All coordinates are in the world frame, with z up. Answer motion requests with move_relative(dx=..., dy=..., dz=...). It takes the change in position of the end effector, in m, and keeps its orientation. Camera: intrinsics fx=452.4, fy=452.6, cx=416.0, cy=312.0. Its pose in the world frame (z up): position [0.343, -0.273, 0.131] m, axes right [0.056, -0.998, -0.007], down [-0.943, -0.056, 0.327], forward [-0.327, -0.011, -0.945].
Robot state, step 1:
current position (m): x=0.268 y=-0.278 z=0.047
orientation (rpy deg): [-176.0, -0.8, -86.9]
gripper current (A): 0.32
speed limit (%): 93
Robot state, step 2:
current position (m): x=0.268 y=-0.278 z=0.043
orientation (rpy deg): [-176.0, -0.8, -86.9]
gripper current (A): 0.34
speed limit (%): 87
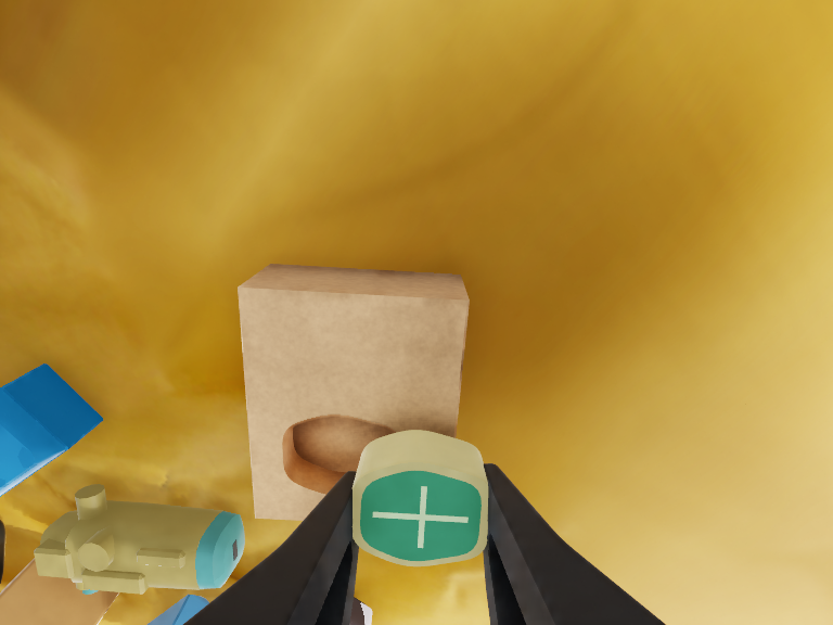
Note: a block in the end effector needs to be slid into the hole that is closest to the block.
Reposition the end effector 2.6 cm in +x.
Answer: move_relative(dx=0.026, dy=0.000, dz=0.000)

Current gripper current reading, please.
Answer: 0.34 A

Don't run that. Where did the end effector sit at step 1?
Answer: x=0.268 y=-0.278 z=0.047

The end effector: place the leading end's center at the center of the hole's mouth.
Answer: move_relative(dx=-0.001, dy=0.021, dz=-0.007)
